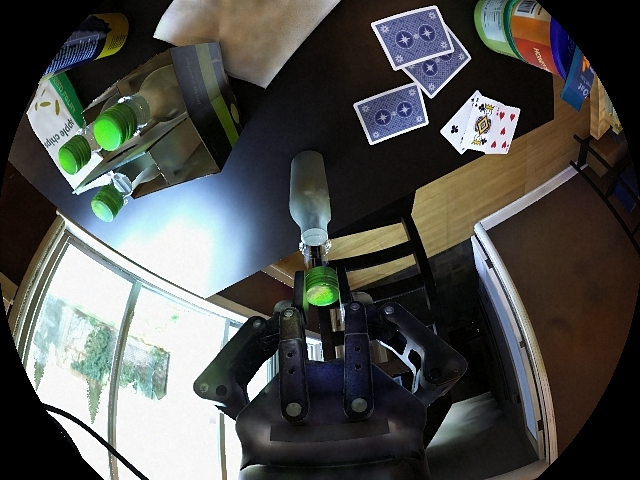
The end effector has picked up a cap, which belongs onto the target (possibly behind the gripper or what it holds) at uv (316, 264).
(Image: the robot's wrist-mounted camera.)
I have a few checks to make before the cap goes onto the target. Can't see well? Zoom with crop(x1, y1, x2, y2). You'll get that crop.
crop(280, 220, 390, 330)
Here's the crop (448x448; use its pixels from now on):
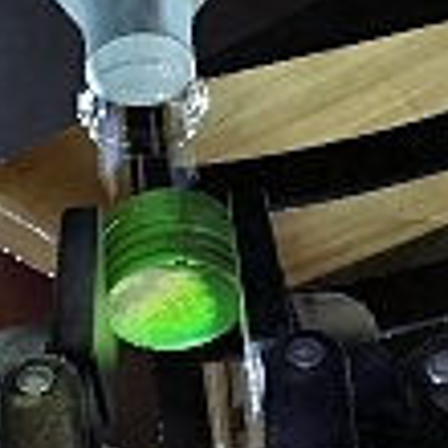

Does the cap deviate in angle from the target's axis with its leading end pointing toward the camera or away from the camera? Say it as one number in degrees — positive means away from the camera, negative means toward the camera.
11

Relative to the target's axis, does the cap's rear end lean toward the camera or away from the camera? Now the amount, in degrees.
Toward, 11 degrees

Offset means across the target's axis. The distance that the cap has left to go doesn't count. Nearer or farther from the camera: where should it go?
farther

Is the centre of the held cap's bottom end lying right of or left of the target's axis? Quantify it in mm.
Right, 3 mm
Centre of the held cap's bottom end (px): (167, 235)
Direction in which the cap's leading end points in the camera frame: [-0.07, -0.62, 0.78]
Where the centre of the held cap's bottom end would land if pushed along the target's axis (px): (158, 144)
